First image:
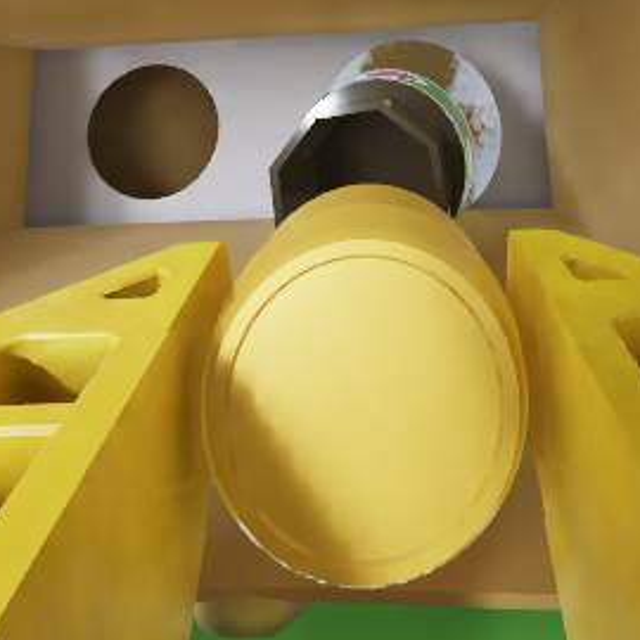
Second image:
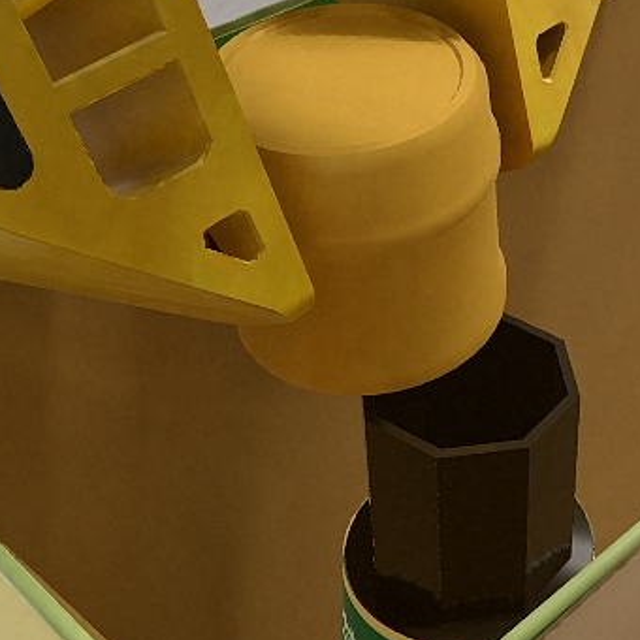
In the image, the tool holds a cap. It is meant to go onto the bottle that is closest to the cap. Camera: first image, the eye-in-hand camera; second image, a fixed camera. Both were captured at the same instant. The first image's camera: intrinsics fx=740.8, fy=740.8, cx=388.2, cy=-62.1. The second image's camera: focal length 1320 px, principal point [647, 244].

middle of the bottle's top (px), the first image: [357, 192]
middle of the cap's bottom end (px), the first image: [369, 309]
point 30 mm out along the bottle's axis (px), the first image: [324, 230]
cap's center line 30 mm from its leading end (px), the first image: [365, 389]
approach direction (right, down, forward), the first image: [0.08, 0.19, 0.98]
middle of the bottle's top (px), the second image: [468, 378]
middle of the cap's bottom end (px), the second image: [372, 296]
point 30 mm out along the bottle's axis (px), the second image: [467, 178]
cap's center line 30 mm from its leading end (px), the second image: [344, 102]
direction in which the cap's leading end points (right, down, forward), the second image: [-0.03, 0.75, 0.66]
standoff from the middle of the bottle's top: 6.1 mm
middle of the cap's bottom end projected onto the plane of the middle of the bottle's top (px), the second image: [375, 333]
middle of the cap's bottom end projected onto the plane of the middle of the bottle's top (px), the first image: [373, 297]
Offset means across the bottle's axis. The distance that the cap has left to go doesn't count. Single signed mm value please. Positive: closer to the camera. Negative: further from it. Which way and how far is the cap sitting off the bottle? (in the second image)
-9.6
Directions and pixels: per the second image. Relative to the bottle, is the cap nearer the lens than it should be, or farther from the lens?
Farther
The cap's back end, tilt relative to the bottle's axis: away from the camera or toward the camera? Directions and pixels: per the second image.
toward
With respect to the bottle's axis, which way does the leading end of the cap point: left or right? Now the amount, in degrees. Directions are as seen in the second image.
right, 3°
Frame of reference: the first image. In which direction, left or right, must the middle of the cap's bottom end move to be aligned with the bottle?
left
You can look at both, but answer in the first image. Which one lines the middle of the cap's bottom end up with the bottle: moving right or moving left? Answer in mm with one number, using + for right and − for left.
-2.5
